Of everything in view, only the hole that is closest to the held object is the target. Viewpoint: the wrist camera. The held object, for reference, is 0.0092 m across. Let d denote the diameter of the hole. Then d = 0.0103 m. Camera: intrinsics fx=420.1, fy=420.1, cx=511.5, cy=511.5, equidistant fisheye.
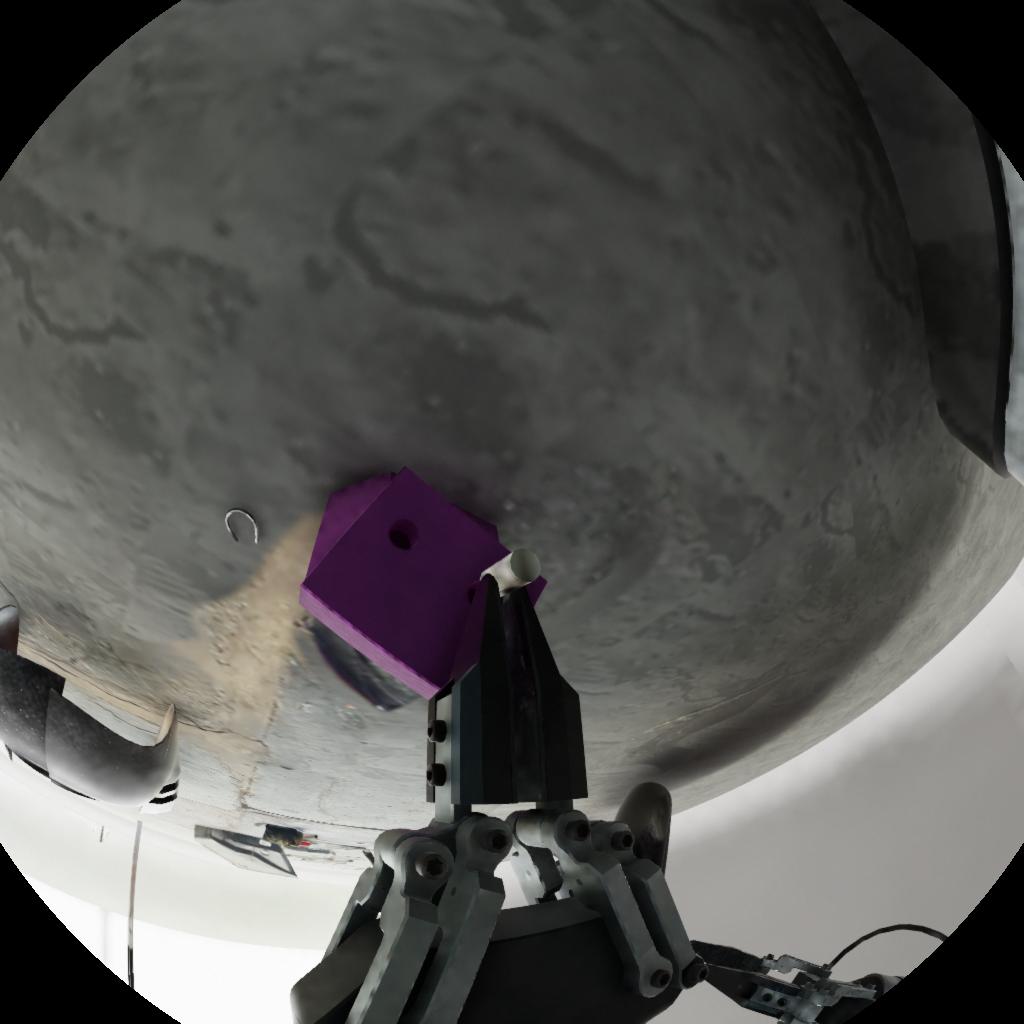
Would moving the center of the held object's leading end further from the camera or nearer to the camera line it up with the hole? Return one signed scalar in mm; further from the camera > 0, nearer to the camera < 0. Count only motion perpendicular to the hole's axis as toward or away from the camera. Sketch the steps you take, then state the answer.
Leading end at x=494, y=582, hole at x=482, y=595
Gap along the axis ≈ 16.5 mm
Pushed straight in, it lands at x=471, y=594
Its miss has a component of 8.9 px nearer to the camera
Scale that way ≈ 2.75 px/mm
Offset = 8.9 / 2.75 = 3.2 mm
Answer: 3.2

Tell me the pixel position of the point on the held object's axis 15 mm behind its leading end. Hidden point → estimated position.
x=520, y=568

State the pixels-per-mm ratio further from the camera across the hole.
2.7

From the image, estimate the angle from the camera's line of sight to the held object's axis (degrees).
31°

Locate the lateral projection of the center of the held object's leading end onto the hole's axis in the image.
x=505, y=583

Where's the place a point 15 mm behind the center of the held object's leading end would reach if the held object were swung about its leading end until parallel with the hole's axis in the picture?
x=519, y=569
